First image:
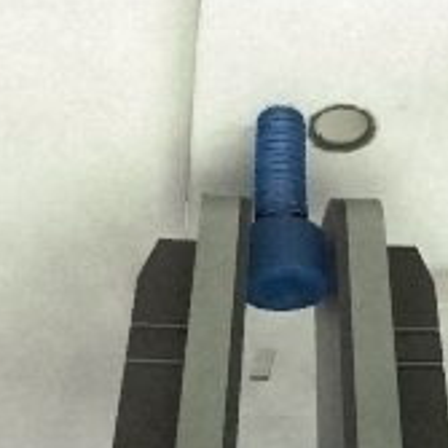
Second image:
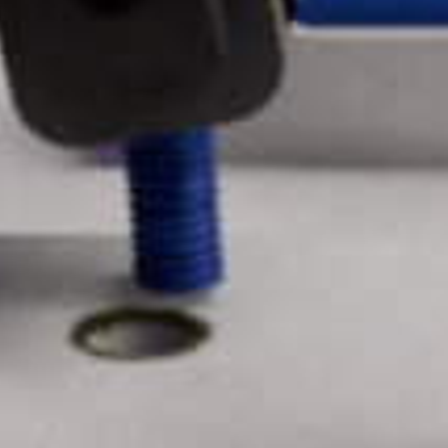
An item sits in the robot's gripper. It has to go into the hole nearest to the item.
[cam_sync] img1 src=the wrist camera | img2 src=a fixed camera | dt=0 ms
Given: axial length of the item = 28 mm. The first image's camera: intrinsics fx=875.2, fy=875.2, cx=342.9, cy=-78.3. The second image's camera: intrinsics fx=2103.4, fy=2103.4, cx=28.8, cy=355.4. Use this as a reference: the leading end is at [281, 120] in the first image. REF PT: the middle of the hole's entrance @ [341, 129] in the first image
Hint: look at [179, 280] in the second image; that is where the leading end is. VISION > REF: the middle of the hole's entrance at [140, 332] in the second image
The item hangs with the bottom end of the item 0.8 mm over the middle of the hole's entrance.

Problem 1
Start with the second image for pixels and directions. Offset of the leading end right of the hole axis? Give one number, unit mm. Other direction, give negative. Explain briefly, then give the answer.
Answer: Leading end at [179, 280], hole at [140, 332]
Gap along the axis ≈ 0.8 mm
Pushed straight in, it lands at [179, 288]
Its miss has a component of 40.5 px right
Scale that way ≈ 11.54 px/mm
Offset = 40.5 / 11.54 = 3.5 mm
Answer: +3.5

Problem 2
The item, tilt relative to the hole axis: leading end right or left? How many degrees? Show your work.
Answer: Leading end at [179, 280]
10 mm back along its center line: [169, 174]
If it were straight, that would be at [177, 173]
The difference has a component of 7.2 px left
At about 11.55 px/mm, that's 7.2 / 11.55 = 0.6 mm
Its rear end leans asin(0.6 / 10) = 3° that way, so its leading end points right
Answer: right, 3°

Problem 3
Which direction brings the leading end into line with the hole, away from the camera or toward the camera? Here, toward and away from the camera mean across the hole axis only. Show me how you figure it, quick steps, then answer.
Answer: The second image: leading end at [179, 280], hole at [140, 332]
The first image: leading end at [281, 120], hole at [341, 129]
Let g be the gap along the axis, d the offset away from the second image's camera, and s the offset to the right in the second image
s ≈ 3.5 mm
In the second image it looks 4.5 mm out along the axis: 0.92 g + 0.4 d = 4.5
In the first image it looks -9.4 mm across the axis (right is positive): -1.0 d + 0.07 s = -9.4
Solving: g = 0.7 mm, d = 9.6 mm
Answer: toward

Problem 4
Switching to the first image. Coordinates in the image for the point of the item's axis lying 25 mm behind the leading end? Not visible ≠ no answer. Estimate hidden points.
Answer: [283, 270]

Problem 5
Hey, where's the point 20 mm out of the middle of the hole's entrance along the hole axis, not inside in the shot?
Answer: [349, 238]

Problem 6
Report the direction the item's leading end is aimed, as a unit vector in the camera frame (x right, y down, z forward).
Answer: [-0.07, -0.65, 0.75]

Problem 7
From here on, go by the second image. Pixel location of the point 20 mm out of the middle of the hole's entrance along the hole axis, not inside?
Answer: [133, 105]

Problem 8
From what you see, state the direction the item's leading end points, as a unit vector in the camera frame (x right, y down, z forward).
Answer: [0.11, 0.91, 0.41]

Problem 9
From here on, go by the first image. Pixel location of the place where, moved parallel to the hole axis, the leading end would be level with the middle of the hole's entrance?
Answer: [281, 117]

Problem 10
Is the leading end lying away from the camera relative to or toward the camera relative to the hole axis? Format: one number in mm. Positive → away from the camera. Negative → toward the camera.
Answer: -3.7

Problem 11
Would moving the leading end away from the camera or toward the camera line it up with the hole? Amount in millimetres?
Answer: away, 3.7 mm
